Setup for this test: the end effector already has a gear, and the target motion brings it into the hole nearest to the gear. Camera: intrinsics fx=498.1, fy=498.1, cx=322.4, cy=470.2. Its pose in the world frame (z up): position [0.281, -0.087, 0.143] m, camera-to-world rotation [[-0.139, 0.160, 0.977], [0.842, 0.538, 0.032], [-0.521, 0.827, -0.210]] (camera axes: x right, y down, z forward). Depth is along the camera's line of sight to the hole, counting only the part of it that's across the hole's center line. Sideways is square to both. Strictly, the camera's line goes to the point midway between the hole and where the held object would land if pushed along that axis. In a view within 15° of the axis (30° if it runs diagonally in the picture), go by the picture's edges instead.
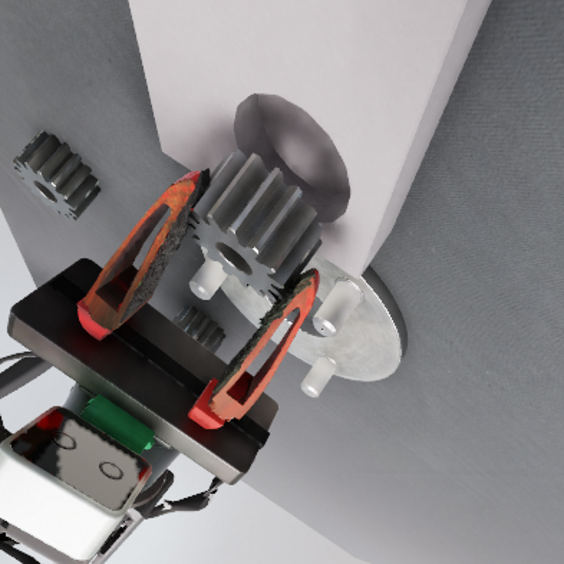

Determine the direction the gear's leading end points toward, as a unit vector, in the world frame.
[-0.13, 0.03, -0.99]
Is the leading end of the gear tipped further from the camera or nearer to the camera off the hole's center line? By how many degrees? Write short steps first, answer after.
If it were straight, the gear would be seen about 58° from end-on
It's seen about 66° from end-on
Its back end leans 66 - 58 = 8° further from the camera, so its leading end points nearer to the camera
So: 8° nearer
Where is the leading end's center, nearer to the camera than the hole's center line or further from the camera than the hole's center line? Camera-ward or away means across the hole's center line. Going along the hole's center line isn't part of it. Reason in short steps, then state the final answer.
Leading end at x=274, y=202, hole at x=291, y=165
Gap along the axis ≈ 8.2 mm
Pushed straight in, it lands at x=287, y=186
Its miss has a component of 17.7 px further from the camera
Scale that way ≈ 1.77 px/mm
Offset = 17.7 / 1.77 = 10.0 mm
So: Further
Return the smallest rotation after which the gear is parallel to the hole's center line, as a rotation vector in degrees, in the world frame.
[-2, -8, 0]
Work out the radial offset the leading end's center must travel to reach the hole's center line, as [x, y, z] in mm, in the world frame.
[-10.4, 0.8, 0.0]
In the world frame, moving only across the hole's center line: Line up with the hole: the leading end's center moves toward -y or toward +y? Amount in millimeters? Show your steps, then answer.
Move to the right ≈ -3.0 mm, along [0.36, 0.93, 0.00]
Move further from the camera ≈ -10.0 mm, along [0.93, -0.36, 0.00]
y: -3.0 × 0.93 + -10.0 × -0.36 = 0.8 mm
So: 0.8 mm +y
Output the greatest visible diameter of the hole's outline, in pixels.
152
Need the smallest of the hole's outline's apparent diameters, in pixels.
85
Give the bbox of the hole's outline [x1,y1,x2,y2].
[233, 93, 349, 223]
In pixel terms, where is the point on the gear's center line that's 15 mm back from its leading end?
x=250, y=236
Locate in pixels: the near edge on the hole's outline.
x=321, y=125
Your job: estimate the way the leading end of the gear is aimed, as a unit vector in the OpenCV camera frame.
[0.56, -0.82, 0.08]
